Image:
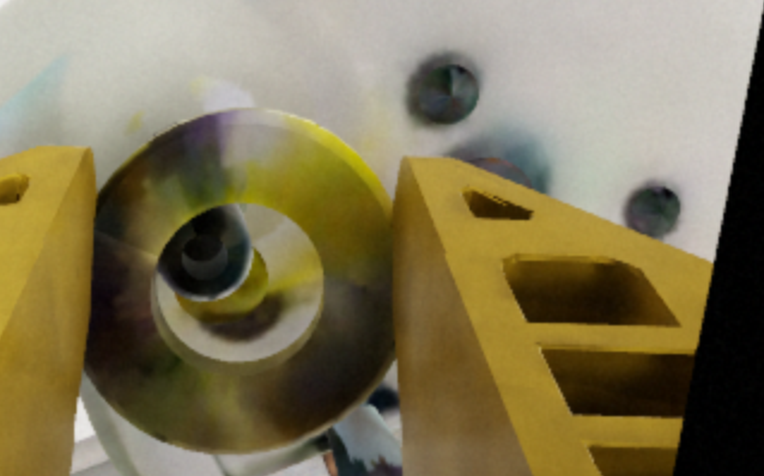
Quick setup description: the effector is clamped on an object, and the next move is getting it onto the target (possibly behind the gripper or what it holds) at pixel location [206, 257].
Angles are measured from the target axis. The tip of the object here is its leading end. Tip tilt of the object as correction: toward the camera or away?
As correction, the tip should be tilted 9° toward the camera.
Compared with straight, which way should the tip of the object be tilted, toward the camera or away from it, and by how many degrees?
Toward the camera, 9°
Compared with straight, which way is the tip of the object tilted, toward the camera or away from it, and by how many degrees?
Away from the camera, 9°
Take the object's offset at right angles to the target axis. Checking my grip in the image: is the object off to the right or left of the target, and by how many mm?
Right, 2.6 mm
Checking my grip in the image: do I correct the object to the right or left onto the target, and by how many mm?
Left, 2.6 mm
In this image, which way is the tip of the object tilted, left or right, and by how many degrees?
Right, 5 degrees
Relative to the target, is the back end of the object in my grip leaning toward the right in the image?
No
